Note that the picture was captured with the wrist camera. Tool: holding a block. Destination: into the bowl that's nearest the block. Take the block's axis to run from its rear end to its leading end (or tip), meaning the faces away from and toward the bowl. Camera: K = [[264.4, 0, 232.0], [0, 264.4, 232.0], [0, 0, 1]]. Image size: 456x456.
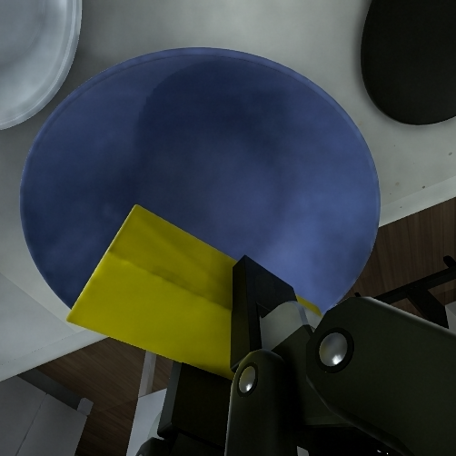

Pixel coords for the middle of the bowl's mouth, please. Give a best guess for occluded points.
(210, 254)
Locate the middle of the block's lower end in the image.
(220, 285)
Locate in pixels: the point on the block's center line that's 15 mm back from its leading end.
(222, 316)
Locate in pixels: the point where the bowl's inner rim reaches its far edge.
(215, 354)
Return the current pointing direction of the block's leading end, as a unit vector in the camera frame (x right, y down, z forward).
[-0.08, -0.50, 0.86]
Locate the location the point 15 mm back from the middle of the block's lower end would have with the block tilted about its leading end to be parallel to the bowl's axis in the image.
(222, 317)
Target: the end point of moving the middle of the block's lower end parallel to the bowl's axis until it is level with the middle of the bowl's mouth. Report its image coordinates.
(217, 238)
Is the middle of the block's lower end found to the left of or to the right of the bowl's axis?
Right
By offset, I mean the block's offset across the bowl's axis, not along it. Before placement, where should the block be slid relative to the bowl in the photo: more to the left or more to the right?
It should be slid more to the left.
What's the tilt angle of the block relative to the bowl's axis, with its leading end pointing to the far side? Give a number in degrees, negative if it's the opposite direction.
1.6
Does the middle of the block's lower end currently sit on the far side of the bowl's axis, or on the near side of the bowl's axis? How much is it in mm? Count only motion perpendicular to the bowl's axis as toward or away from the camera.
Near side, 9.3 mm
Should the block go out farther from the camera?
Yes
